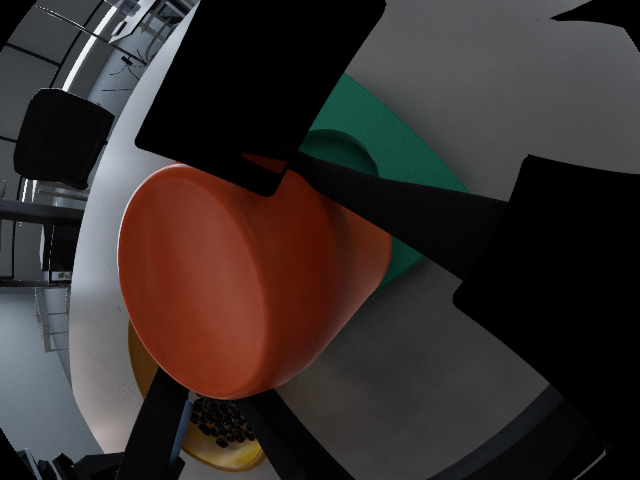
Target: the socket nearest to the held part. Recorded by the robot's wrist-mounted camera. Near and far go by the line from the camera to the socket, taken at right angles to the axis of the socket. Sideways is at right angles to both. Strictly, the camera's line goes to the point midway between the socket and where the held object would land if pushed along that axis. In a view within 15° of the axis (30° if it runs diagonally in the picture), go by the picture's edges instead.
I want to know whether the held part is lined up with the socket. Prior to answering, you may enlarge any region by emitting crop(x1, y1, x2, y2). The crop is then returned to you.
crop(80, 60, 450, 430)
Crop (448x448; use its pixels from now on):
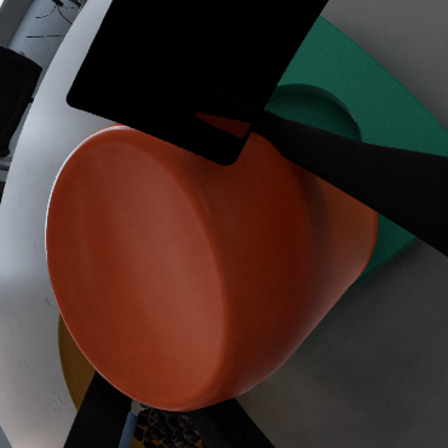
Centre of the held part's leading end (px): (289, 221)

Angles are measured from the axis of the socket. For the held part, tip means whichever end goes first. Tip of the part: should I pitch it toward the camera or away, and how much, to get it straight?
Toward, 5°
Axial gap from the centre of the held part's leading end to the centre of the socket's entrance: 8.0 mm
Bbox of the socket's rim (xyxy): [217, 83, 362, 233]
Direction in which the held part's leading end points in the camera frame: [0.33, -0.10, 0.94]

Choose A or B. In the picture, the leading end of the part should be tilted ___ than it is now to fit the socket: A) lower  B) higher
A

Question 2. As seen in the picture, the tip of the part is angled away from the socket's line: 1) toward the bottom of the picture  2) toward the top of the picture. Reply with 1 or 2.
2
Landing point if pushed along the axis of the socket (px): (296, 222)
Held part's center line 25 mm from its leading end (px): (264, 230)

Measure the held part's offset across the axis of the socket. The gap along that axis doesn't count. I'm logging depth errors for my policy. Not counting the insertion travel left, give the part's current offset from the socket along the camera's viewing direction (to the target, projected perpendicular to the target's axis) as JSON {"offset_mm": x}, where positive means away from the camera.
{"offset_mm": -18.3}

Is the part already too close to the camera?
Yes
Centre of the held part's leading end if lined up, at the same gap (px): (276, 149)
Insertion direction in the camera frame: [0.35, 0.06, 0.93]
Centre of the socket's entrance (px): (283, 154)
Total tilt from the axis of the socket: 9 degrees
